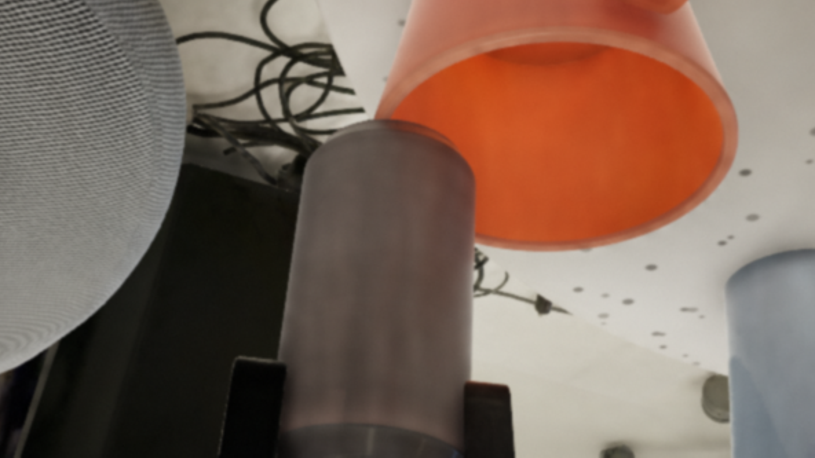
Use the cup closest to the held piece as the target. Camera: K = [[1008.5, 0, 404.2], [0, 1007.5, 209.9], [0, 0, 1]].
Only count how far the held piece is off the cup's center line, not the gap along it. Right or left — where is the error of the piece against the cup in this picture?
Left

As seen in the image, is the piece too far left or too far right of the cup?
Too far left

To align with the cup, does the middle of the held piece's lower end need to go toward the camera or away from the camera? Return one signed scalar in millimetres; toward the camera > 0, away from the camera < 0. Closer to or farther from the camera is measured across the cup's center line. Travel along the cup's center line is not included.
2.0

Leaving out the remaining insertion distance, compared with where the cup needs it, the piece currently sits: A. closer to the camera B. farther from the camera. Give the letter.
B

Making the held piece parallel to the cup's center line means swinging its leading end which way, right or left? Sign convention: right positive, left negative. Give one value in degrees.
0

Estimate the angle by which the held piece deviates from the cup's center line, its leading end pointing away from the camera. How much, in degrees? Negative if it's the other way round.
0
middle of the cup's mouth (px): (549, 159)
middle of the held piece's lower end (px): (391, 164)
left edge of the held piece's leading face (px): (315, 162)
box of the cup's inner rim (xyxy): [383, 45, 722, 246]
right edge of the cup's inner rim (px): (720, 162)
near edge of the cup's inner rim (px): (565, 43)
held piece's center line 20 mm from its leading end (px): (382, 269)
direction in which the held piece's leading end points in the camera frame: [0.06, -0.83, 0.55]
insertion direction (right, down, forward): [0.05, -0.83, 0.55]

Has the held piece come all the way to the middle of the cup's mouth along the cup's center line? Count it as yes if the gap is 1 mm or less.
yes
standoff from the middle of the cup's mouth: 0.1 mm
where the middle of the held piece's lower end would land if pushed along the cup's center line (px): (391, 163)
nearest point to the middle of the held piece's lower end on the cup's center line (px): (549, 160)
